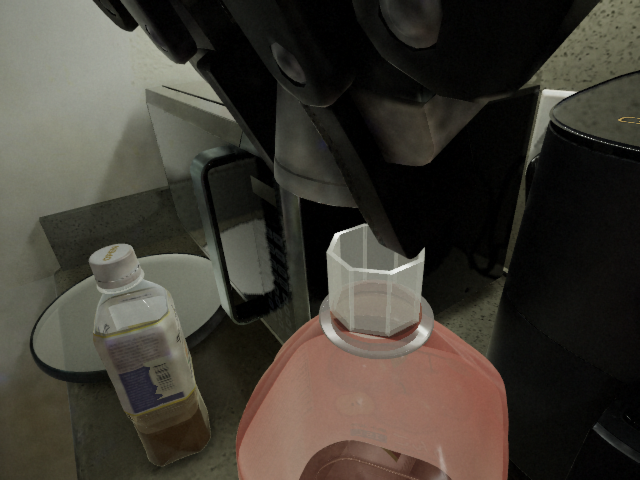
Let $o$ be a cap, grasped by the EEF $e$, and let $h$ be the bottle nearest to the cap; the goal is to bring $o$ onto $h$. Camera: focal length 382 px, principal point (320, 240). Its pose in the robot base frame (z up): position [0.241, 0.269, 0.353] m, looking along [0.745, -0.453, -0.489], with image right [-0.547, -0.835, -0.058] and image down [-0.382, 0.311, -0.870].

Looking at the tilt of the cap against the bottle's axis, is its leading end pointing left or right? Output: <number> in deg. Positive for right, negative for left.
-7
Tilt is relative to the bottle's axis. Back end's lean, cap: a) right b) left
a
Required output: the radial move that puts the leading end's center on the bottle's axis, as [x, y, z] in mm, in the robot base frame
[1.2, -10.2, 0.0]
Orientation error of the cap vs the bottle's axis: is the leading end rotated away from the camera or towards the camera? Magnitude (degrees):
Towards, 1°
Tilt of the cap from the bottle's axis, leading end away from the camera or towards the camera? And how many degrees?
Towards, 1°
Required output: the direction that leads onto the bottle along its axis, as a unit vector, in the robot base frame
[0.00, 0.00, -1.00]
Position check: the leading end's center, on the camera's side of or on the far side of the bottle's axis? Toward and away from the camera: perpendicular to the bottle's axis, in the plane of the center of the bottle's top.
Camera's side
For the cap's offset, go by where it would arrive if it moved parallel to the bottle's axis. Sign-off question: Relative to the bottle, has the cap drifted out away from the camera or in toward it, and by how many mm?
In toward the camera, 7.3 mm
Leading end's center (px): (345, 179)
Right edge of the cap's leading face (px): (418, 186)
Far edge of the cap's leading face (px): (347, 158)
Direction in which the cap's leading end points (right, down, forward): [-0.07, 0.87, 0.48]
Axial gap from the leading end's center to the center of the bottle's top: 21.2 mm
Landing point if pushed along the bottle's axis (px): (347, 261)
